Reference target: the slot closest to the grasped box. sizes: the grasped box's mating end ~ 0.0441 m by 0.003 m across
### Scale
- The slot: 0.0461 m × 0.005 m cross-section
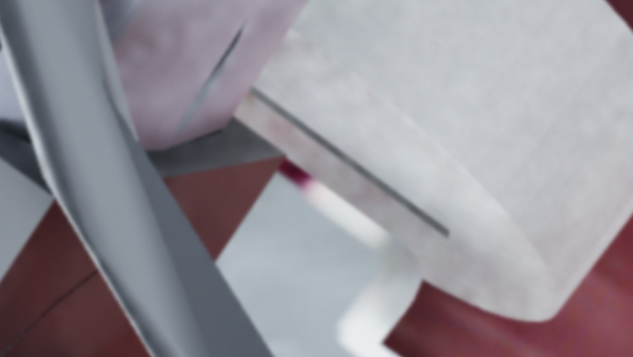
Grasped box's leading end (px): (323, 185)
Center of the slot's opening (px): (331, 148)
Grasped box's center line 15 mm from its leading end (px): (265, 261)
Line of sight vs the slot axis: 77°
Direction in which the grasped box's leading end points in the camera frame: [0.60, -0.79, 0.12]
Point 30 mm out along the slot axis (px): (213, 295)
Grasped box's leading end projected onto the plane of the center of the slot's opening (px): (343, 159)

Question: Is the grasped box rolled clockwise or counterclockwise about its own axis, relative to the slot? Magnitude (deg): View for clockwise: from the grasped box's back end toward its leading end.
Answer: Counterclockwise, 2°

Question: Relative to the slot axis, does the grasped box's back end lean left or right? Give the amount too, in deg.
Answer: Right, 1°

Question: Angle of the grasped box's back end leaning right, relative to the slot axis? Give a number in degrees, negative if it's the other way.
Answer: 1

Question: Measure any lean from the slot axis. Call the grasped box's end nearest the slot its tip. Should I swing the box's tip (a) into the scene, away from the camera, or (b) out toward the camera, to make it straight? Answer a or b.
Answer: a

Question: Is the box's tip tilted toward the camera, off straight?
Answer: Yes.

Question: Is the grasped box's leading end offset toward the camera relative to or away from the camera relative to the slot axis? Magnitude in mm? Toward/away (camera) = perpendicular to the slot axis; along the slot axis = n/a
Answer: Away, 0.6 mm
